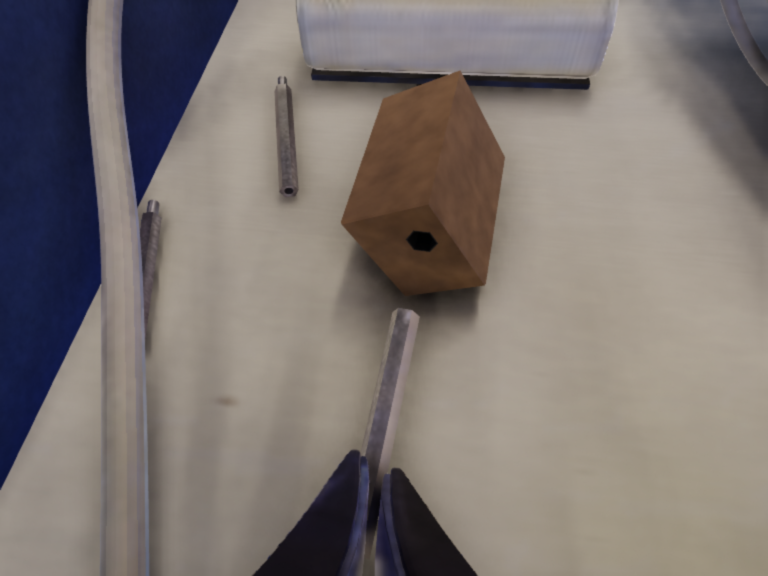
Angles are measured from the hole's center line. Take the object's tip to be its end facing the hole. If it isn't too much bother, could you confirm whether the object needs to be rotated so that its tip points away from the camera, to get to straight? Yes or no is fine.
Yes
